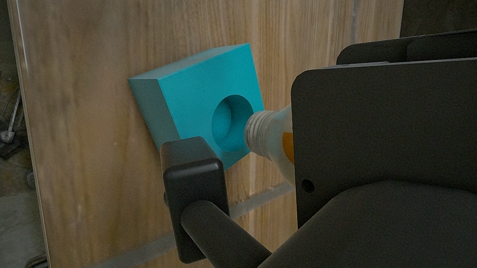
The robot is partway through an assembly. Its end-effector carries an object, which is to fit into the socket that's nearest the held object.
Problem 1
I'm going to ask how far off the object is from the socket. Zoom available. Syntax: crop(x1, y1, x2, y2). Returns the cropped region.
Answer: crop(160, 70, 320, 230)
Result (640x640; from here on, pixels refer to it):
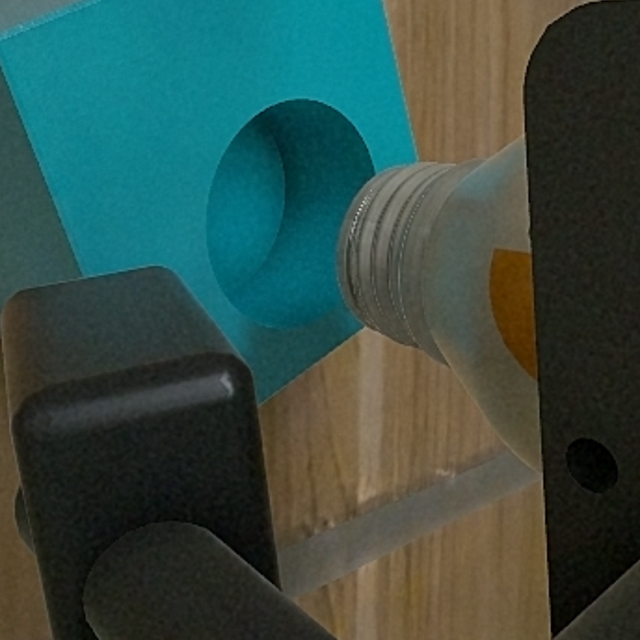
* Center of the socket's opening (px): [298, 215]
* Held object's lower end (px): [397, 249]
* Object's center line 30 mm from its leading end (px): [520, 272]
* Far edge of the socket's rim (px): [375, 230]
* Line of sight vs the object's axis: 46 deg
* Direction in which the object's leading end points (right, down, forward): [-0.65, -0.14, 0.74]
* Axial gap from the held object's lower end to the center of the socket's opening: 33.5 mm
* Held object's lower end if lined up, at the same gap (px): [411, 235]
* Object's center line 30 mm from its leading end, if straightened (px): [523, 274]
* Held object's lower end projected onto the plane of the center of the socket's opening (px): [284, 227]
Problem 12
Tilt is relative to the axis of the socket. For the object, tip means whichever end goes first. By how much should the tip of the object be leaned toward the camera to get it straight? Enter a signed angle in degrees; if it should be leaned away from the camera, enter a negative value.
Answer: 2°
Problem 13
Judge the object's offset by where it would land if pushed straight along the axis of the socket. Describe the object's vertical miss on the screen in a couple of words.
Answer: Too far down
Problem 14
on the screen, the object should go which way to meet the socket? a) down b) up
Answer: b
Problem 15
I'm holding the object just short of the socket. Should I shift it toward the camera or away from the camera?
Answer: I should shift it away from the camera.
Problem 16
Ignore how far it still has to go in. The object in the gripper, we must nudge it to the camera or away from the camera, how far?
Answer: Away from the camera, 3.5 mm.
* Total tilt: 2 deg
